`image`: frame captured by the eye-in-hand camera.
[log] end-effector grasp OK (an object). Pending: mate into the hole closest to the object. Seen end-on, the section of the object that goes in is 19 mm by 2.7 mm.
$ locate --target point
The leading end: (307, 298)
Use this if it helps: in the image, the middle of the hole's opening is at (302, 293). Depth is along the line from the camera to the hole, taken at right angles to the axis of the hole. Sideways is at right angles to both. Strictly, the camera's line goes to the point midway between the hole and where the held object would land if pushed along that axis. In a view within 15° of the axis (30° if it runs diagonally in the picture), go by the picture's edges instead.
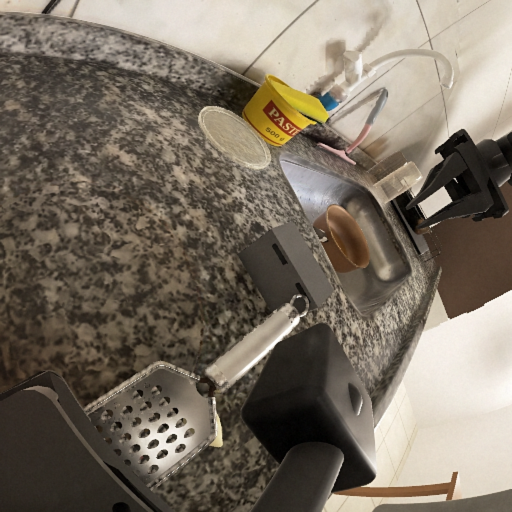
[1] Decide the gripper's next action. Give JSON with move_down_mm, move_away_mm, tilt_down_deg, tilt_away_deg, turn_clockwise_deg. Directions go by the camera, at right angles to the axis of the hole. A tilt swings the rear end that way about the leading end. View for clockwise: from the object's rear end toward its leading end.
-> {"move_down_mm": -5.7, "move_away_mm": 0.0, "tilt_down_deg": 0, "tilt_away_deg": -8, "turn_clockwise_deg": -2}

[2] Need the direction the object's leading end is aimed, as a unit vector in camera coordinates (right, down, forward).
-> [0.64, -0.37, 0.67]

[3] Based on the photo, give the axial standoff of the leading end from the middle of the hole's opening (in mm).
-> 0.2 mm

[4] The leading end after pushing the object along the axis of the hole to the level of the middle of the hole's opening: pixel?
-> (307, 298)

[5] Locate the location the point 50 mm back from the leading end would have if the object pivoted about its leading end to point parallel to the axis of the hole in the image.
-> (277, 325)
